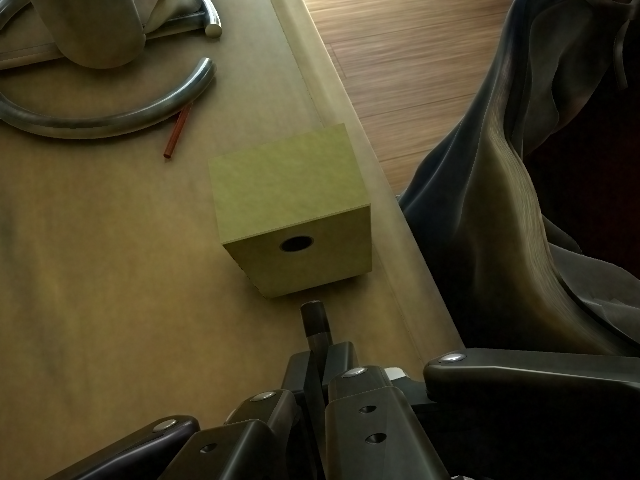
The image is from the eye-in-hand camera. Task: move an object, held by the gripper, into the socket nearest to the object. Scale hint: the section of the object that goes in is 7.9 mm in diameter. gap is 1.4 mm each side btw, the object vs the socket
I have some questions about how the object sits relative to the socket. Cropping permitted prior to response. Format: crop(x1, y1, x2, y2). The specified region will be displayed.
crop(180, 200, 370, 390)
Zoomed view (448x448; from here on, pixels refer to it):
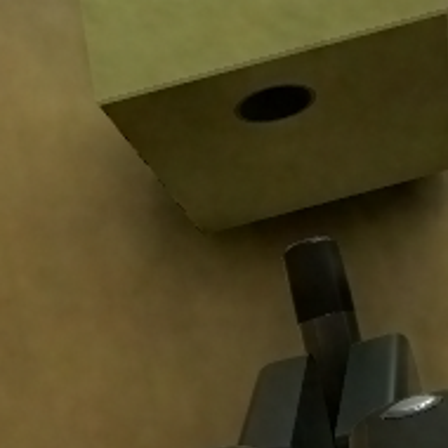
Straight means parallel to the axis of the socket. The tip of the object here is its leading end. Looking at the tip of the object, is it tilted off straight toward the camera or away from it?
Toward
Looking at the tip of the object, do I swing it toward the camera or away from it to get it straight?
Away
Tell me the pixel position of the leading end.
x=308, y=243
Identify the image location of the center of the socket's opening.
x=275, y=104
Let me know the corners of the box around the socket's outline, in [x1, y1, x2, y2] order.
[238, 86, 311, 121]
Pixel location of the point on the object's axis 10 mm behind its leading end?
x=326, y=316
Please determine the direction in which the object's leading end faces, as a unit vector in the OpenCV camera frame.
[-0.24, -0.92, 0.32]
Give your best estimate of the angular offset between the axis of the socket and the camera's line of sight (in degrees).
65 degrees
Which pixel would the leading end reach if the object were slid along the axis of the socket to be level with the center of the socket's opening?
x=276, y=105
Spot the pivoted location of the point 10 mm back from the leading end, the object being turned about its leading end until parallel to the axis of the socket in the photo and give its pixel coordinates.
x=325, y=314
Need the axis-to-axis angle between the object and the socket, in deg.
6 degrees
